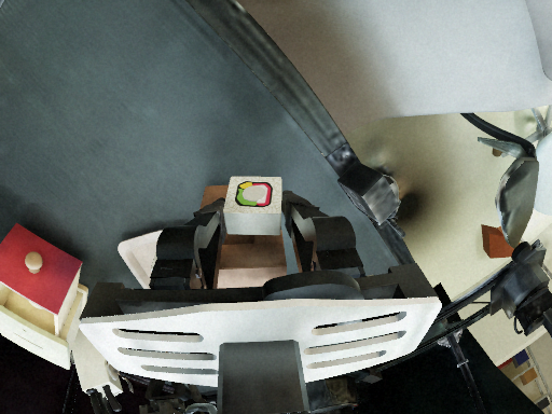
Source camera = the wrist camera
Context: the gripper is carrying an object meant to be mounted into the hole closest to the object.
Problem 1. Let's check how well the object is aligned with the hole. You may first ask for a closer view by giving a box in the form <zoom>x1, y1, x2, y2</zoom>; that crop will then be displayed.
<zoom>140, 90, 360, 310</zoom>
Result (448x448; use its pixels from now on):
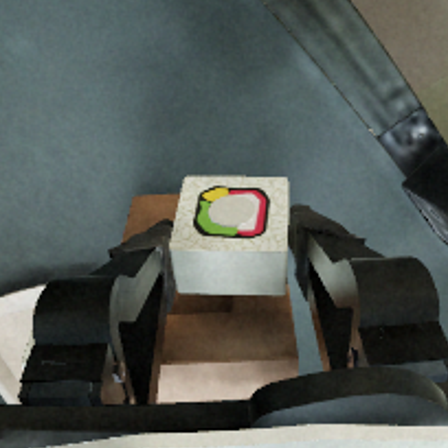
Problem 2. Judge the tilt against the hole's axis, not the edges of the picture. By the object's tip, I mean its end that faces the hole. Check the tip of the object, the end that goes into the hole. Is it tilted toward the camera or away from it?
Away from it
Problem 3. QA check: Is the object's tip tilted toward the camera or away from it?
The tip is tilted 8° away from the camera.
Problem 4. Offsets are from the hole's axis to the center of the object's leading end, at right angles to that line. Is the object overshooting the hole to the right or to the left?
right
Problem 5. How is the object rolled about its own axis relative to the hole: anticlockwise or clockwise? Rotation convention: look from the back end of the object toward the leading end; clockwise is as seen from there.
Clockwise
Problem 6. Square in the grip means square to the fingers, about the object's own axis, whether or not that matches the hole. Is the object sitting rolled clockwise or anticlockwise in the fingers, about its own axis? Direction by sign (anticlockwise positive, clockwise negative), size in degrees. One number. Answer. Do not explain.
-6
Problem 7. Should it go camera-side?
No.
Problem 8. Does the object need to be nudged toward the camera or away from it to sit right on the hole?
Away from it
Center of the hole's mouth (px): (183, 279)
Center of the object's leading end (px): (234, 255)
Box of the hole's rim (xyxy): [127, 246, 233, 316]
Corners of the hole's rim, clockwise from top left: (140, 250), (232, 246), (233, 312), (127, 316)
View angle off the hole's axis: 50 degrees
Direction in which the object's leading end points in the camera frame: [-0.01, 0.72, 0.70]
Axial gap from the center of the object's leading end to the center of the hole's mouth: 13.9 mm
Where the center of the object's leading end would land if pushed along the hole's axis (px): (236, 284)
